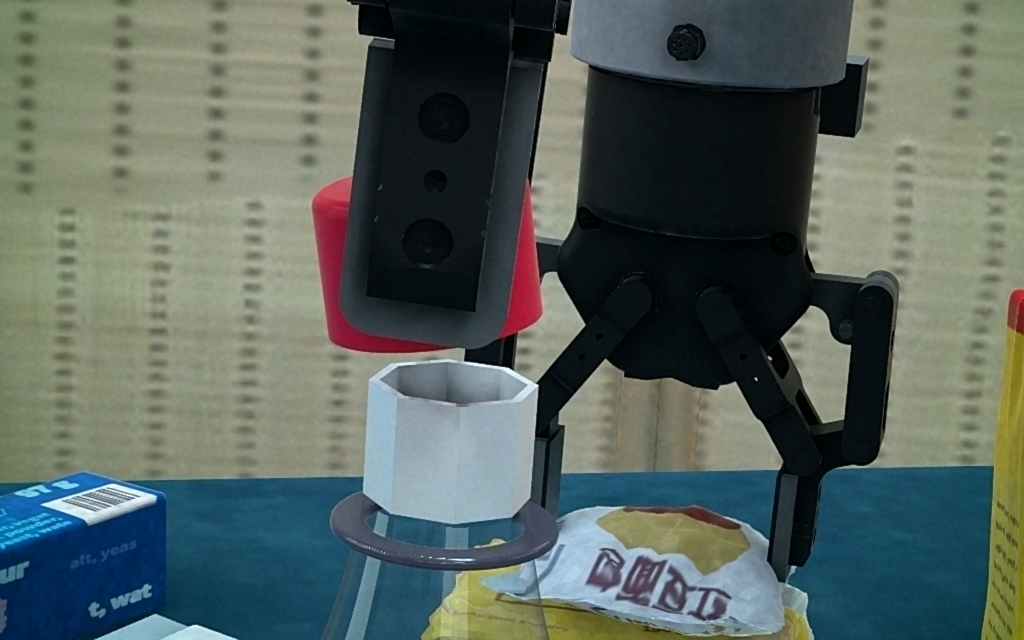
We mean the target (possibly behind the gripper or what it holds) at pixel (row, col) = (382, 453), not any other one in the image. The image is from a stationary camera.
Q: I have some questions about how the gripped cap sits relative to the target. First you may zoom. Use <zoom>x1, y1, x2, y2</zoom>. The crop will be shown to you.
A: <zoom>250, 210, 590, 550</zoom>
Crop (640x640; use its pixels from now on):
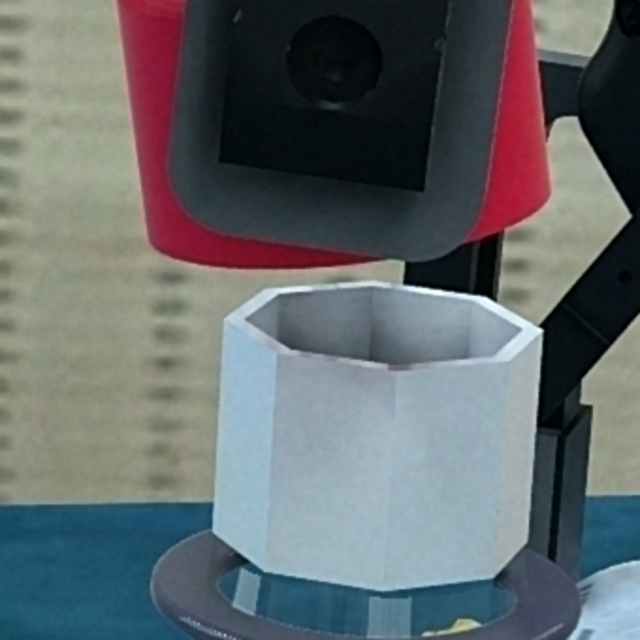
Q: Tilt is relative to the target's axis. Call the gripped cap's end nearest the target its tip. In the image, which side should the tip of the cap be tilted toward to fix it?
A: Left
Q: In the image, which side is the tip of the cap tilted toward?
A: Right
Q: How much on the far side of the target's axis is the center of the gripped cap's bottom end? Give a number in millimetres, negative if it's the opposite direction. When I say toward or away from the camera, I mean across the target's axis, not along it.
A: -13.5
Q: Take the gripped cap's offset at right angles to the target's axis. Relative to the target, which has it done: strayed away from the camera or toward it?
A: toward
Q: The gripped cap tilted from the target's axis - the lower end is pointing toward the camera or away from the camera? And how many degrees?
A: 0°
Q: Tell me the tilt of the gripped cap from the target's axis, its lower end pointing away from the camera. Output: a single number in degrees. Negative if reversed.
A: 0
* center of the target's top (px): (383, 324)
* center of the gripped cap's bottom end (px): (349, 211)
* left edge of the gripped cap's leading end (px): (147, 232)
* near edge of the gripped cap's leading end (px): (345, 265)
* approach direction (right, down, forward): [-0.07, 0.97, 0.25]
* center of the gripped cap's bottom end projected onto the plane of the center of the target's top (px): (339, 372)
